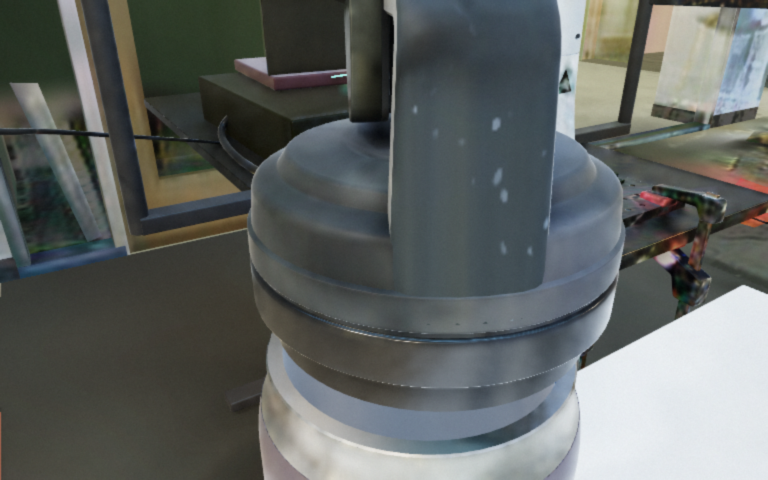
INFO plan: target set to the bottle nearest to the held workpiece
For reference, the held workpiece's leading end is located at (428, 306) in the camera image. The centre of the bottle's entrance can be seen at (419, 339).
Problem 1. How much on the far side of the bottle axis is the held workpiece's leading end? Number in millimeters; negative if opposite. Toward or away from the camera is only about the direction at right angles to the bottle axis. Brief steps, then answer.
Bottom at (428, 306), bottle at (419, 339)
Gap along the axis ≈ 16.1 mm
Pushed straight in, it lands at (425, 363)
Its miss has a component of 23.0 px towards the camera
Scale that way ≈ 2.39 px/mm
Offset = 23.0 / 2.39 = 9.6 mm
Answer: -9.6
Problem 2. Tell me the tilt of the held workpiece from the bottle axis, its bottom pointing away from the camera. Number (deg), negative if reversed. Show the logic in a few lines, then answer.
Bottom at (428, 306)
50 mm back along its center line: (435, 84)
If it were straight, that would be at (436, 84)
The difference has a component of 0.1 px towards the camera
At about 0.87 px/mm, that's 0.1 / 0.87 = 0.1 mm
Its upper end leans asin(0.1 / 50) = 0° that way
Answer: 0
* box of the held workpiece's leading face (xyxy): [275, 242, 586, 411]
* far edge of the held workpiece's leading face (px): (429, 242)
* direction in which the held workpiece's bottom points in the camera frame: [0.00, 0.91, 0.42]
